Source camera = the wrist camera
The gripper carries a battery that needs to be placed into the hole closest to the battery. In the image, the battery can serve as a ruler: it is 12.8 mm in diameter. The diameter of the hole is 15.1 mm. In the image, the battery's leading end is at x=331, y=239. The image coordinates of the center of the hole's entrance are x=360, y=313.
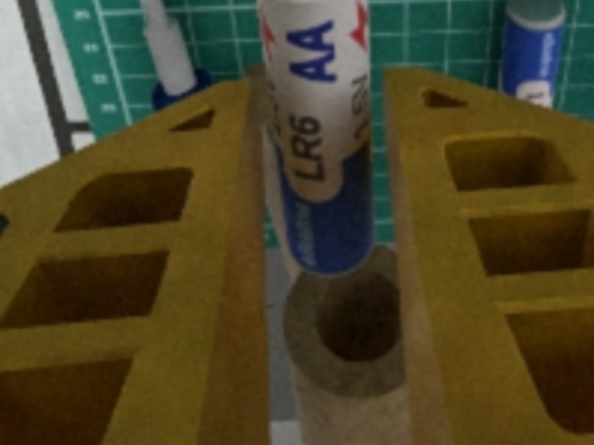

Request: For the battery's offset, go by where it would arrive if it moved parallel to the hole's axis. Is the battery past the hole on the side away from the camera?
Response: No
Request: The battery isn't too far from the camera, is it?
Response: No, it isn't.
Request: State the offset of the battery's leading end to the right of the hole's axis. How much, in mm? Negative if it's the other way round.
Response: -3.6
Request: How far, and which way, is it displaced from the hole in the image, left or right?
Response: 3.6 mm left
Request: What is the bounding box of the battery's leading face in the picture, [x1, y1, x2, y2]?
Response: [287, 202, 374, 282]
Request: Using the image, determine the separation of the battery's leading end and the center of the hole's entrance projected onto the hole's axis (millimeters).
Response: 23.3
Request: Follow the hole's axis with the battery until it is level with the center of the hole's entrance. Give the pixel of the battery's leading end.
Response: x=339, y=328
